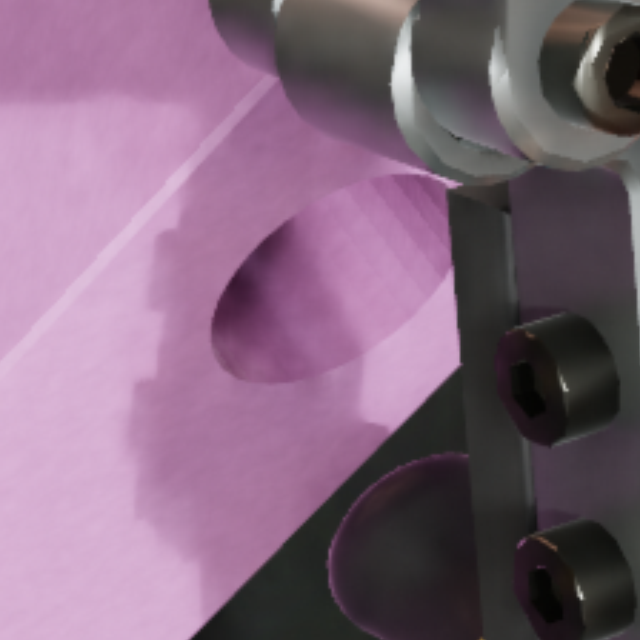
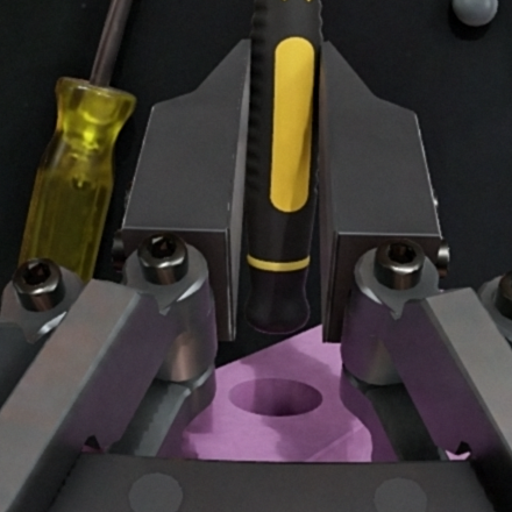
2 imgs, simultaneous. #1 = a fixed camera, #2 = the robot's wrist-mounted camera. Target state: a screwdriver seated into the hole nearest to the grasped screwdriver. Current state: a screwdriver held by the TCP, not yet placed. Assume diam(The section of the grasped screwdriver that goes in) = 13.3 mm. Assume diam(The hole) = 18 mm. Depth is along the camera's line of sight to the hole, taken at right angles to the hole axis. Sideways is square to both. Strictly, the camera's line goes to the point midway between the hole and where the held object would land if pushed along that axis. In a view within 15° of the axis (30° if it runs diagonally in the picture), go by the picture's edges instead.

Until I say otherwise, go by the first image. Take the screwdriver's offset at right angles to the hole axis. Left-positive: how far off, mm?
5.2 mm

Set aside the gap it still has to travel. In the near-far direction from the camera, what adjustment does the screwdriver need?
Move it nearer the camera.

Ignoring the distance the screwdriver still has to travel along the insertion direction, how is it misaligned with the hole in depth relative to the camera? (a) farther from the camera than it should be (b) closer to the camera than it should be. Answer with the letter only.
a

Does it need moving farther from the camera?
No.

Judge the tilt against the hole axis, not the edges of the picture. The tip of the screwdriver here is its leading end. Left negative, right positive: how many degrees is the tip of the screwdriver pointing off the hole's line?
-3.1°

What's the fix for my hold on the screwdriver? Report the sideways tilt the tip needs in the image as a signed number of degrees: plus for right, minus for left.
3.1°

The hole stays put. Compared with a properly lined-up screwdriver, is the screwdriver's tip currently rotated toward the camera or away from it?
The tip is rotated 3.4° away from the camera.

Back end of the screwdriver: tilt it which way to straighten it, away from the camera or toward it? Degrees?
Away from the camera, 3.4°

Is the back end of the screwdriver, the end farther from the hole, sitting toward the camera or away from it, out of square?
Toward the camera
